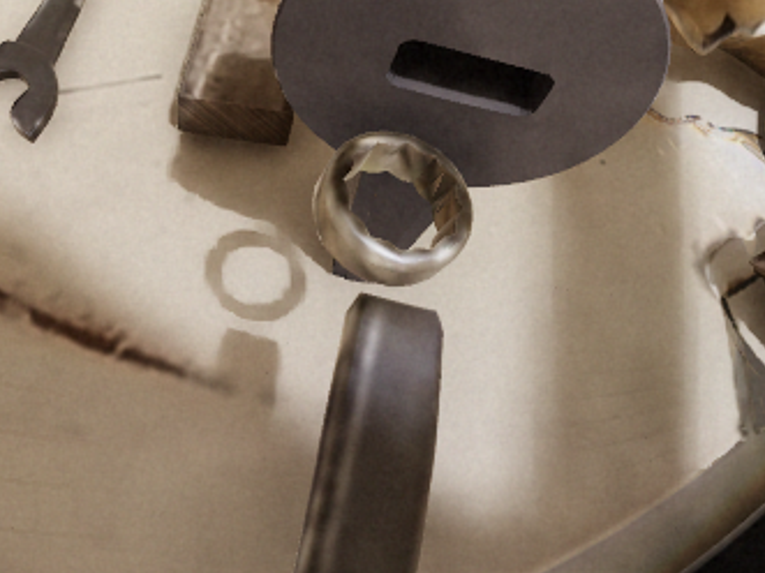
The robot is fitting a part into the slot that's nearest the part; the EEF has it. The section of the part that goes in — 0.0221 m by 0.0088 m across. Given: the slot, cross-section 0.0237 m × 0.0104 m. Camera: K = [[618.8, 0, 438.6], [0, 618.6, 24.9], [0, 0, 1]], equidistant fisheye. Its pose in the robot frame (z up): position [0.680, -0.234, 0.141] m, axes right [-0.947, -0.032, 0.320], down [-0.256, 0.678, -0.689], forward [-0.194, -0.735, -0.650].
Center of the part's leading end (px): x=404, y=145
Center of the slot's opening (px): x=471, y=80
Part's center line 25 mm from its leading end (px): x=375, y=298
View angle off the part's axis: 55°
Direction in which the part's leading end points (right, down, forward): [0.12, -0.67, 0.73]
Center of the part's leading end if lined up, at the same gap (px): x=471, y=108
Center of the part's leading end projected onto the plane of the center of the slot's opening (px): x=407, y=118

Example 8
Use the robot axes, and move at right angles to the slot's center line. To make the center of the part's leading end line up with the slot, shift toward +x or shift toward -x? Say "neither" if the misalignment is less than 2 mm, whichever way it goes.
-x

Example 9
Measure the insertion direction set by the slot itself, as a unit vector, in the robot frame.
[0.00, -1.00, 0.00]

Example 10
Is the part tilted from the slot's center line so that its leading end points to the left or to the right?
Right

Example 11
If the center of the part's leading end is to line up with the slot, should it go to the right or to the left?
Right

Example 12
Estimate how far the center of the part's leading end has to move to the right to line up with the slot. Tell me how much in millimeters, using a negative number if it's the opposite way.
+9.4

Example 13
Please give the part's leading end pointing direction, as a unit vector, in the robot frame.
[-0.08, -1.00, 0.03]

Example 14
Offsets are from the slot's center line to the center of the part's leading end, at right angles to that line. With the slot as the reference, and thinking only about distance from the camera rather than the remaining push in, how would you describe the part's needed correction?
Closer to the camera

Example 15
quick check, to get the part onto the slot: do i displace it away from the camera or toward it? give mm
toward the camera, 9.4 mm

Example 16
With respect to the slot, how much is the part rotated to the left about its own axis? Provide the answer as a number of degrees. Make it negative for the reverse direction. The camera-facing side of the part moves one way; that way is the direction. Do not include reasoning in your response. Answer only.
-5

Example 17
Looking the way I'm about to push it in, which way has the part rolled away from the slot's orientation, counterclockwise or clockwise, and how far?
Clockwise, 5°.
